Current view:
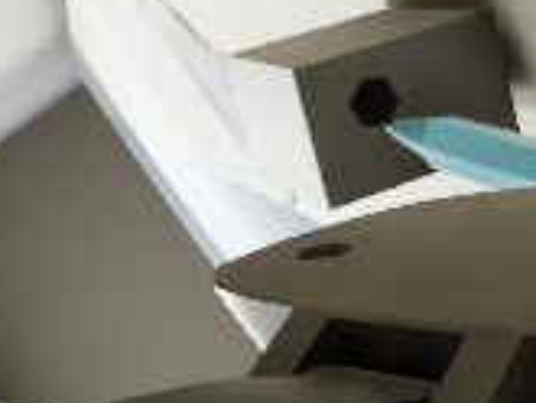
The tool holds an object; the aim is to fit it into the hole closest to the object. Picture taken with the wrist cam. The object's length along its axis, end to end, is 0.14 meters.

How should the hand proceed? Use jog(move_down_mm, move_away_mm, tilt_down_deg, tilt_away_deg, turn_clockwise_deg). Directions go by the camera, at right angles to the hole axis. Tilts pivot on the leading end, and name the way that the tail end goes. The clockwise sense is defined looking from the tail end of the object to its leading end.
jog(-3.1, 1.8, 0, -13, 0)
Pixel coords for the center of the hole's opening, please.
(374, 102)
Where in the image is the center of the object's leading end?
(386, 125)
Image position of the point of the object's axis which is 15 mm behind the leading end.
(444, 142)
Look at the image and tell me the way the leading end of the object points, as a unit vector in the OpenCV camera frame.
[-0.59, -0.11, 0.80]
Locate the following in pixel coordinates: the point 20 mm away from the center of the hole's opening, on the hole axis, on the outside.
(424, 114)
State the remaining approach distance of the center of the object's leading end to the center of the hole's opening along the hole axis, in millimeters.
11.4 mm
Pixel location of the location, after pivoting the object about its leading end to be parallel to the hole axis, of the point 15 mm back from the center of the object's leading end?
(426, 137)
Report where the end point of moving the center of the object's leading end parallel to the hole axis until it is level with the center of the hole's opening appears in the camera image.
(360, 117)
